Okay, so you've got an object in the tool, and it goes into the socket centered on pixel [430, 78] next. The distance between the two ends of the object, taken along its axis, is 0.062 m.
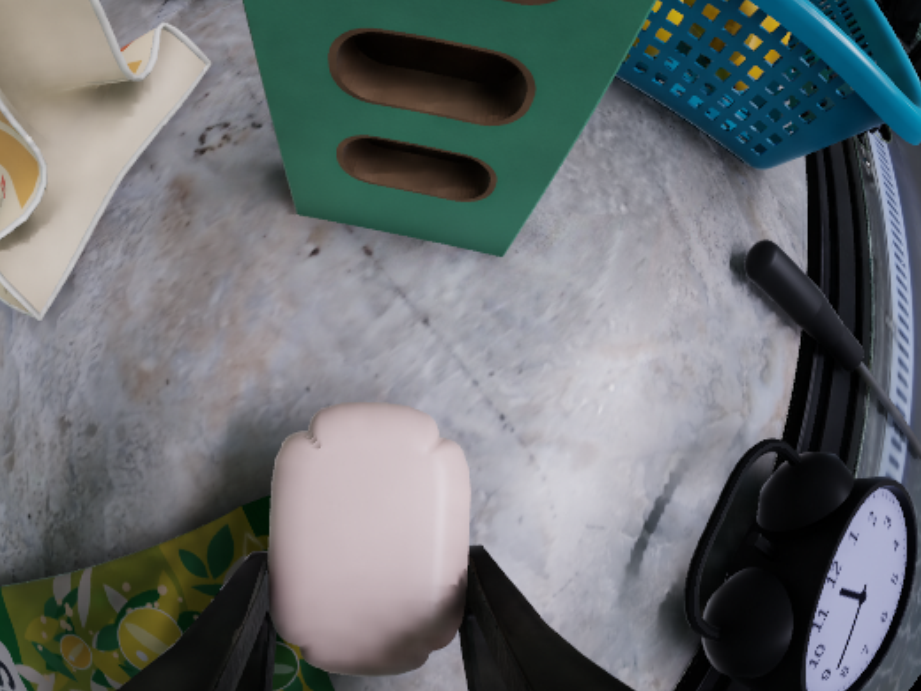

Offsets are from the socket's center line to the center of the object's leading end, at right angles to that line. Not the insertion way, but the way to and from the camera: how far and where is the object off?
28.9 mm too far from the camera

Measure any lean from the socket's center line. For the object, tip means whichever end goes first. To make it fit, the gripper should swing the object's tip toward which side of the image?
Right

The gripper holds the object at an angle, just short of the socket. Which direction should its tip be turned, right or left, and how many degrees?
Right, 10 degrees

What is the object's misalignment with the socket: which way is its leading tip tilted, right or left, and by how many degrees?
Left, 10 degrees
